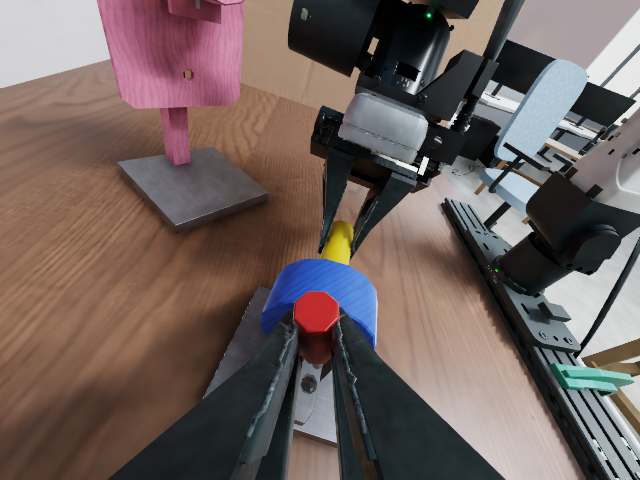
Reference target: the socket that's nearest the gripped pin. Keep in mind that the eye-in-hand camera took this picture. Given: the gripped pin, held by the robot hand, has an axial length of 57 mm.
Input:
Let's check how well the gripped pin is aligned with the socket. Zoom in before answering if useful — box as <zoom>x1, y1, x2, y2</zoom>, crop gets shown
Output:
<zoom>280, 330, 380, 430</zoom>
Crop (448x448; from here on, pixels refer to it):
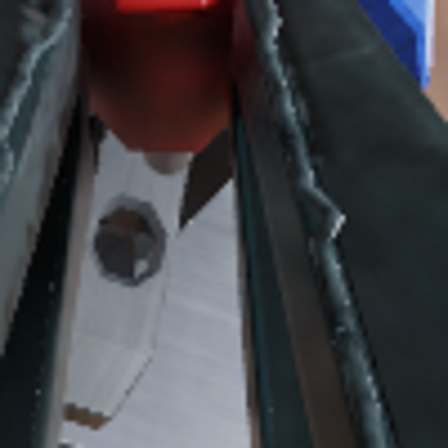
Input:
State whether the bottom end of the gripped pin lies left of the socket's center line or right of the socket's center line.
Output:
Right
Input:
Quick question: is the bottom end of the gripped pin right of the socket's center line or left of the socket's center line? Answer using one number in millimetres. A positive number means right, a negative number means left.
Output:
2
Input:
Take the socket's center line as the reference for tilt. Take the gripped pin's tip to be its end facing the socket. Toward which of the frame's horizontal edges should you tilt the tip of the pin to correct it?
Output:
Toward the bottom edge
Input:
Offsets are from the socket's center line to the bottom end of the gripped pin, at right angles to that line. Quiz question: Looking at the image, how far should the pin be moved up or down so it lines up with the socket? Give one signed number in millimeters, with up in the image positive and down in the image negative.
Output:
-5 mm
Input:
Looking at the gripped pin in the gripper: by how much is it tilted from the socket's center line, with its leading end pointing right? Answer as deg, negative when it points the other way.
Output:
17
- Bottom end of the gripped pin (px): (168, 165)
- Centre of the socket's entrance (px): (127, 239)
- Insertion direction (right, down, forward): [-0.29, 0.68, 0.67]
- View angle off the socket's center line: 21 degrees
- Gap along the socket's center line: 11 mm
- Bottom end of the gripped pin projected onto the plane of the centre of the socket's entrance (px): (142, 196)
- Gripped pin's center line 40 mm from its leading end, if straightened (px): (301, 4)
